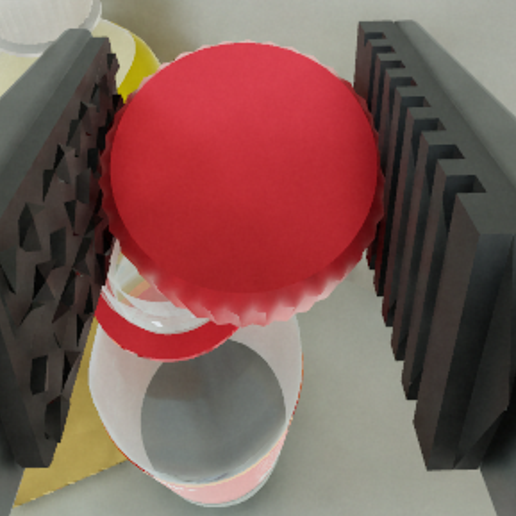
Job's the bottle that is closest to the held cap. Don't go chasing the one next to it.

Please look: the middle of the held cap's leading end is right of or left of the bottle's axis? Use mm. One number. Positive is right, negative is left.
12.2

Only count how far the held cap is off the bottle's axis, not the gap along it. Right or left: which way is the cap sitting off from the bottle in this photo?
right

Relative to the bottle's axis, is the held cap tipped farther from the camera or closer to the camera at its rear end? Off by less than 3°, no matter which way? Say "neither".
closer

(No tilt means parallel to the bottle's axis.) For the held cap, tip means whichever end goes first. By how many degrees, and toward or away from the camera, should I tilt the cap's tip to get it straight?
11 degrees, toward the camera.

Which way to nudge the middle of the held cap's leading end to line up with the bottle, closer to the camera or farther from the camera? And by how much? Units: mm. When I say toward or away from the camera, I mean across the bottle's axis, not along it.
farther, 8.4 mm

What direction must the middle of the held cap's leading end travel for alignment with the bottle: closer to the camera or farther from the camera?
farther

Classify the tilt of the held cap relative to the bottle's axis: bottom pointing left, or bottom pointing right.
right

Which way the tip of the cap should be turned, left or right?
It should be turned to the left.
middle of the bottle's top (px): (165, 235)
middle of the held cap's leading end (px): (245, 201)
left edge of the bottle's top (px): (87, 248)
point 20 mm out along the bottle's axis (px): (148, 173)
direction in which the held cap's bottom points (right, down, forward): [0.01, 0.44, 0.90]
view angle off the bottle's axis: 26°
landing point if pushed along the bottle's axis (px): (246, 270)
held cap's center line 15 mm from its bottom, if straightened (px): (245, 134)
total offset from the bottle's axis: 14.8 mm
